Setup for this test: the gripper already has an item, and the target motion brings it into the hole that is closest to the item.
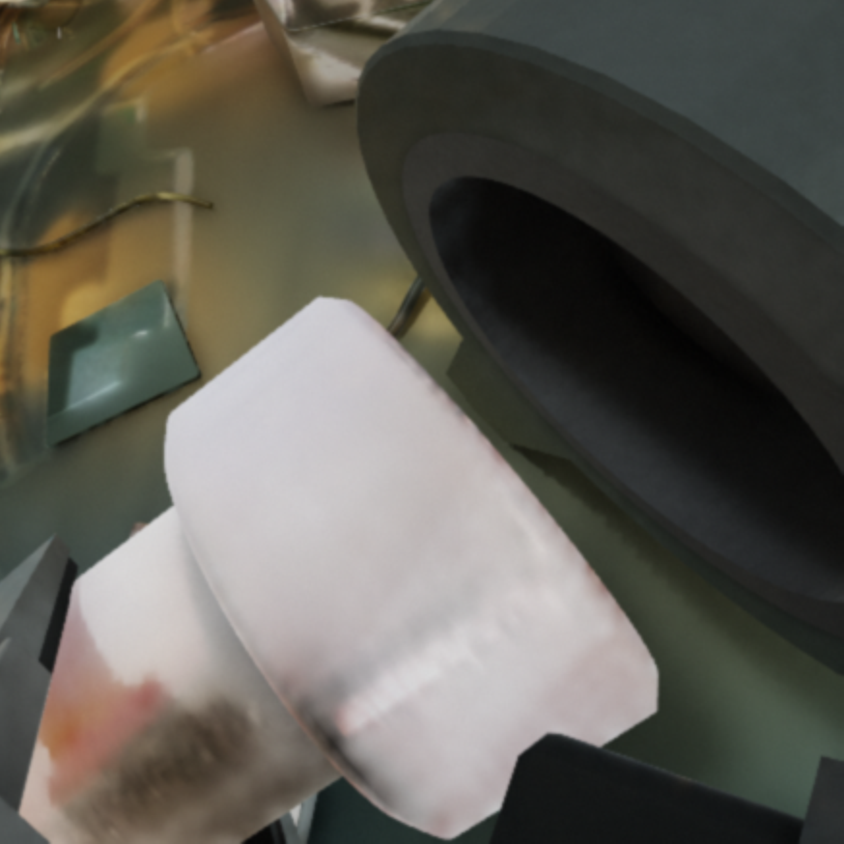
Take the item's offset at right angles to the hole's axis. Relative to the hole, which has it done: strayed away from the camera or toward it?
away
